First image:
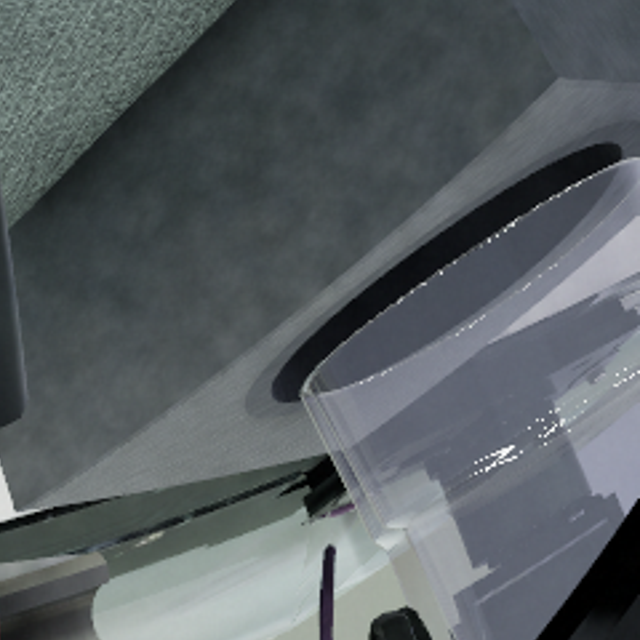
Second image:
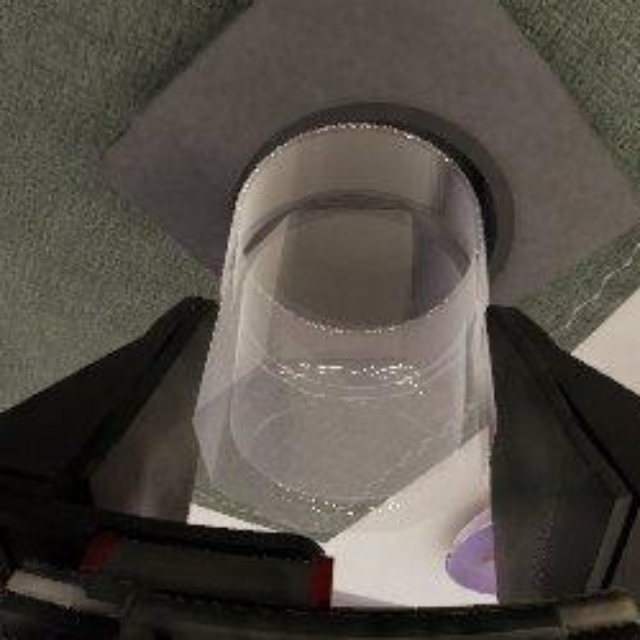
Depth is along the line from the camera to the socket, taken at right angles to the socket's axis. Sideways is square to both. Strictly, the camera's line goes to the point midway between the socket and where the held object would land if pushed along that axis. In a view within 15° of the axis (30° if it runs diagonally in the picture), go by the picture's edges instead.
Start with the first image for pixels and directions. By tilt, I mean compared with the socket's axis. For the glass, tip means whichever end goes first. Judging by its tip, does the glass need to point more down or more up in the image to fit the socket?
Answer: down
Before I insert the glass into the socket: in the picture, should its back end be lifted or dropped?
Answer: Lifted
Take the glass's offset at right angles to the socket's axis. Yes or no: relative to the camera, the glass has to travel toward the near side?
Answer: Yes
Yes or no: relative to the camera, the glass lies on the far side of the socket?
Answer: Yes
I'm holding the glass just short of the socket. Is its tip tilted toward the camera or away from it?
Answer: Toward the camera.
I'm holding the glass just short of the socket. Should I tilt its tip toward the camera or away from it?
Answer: Away from the camera.
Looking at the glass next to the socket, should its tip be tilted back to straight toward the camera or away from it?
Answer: Its tip should be tilted back away from the camera.
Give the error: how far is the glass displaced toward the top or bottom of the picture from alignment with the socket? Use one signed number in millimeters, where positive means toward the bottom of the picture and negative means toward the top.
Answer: -5 mm
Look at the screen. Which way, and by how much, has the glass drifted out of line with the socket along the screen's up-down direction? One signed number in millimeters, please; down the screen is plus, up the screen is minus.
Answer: -5 mm
